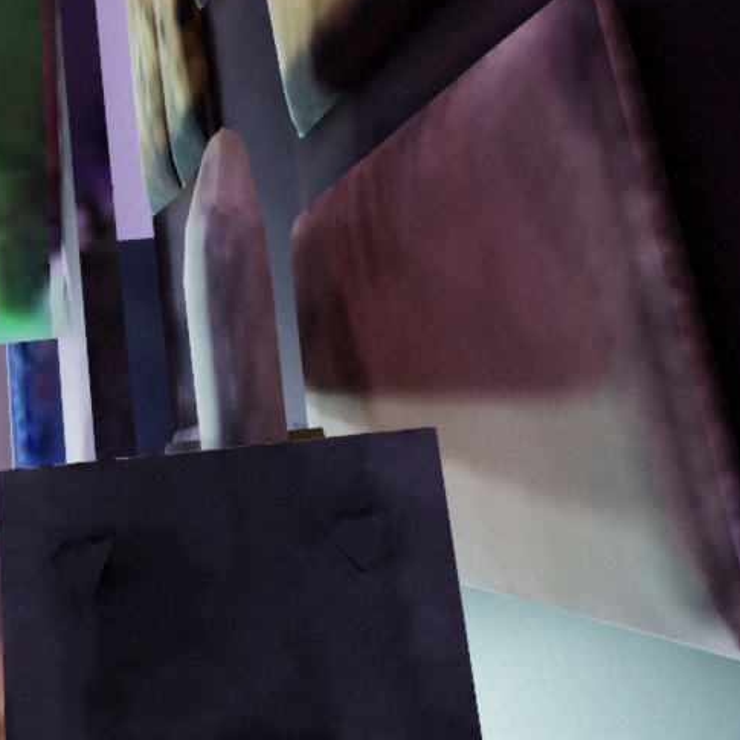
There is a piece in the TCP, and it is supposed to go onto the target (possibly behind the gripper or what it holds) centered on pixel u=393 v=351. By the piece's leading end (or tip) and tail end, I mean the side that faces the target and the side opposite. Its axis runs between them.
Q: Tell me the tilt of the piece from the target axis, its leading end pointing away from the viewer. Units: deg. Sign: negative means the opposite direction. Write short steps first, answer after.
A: If it were straight, the piece would be seen about 74° from end-on
It's seen about 89° from end-on
Its tail end leans 89 - 74 = 15° away from the viewer, so its leading end points toward the viewer
Final answer: -15
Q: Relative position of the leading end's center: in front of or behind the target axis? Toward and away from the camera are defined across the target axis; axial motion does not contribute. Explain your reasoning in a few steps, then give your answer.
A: Leading end at (273, 362), target at (393, 351)
Gap along the axis ≈ 25.1 mm
Pushed straight on, it lands at (378, 350)
Its miss has a component of 14.0 px away from the viewer
Scale that way ≈ 1.71 px/mm
Offset = 14.0 / 1.71 = 8.2 mm
Final answer: Behind
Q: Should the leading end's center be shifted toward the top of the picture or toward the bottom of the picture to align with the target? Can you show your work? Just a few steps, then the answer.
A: Leading end at (273, 362), target at (393, 351)
Gap along the axis ≈ 25.1 mm
Pushed straight on, it lands at (378, 350)
Its miss has a component of 2.8 px toward the top of the picture
Scale that way ≈ 4.58 px/mm
Offset = 2.8 / 4.58 = 0.6 mm
Final answer: Down
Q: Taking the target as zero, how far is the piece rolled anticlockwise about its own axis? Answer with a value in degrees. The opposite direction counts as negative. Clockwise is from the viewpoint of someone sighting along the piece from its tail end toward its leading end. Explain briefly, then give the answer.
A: Across its leading end, its midline runs from (252, 156) to (293, 560)
Matched to the target, that would run from (251, 162) to (297, 587)
So it's rolled about 21° clockwise
Final answer: -21
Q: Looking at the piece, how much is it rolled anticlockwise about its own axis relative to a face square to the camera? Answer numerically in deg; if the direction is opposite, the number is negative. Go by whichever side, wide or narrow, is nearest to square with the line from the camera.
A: -18
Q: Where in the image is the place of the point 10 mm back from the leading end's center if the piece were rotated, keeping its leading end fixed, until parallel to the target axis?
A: (229, 367)
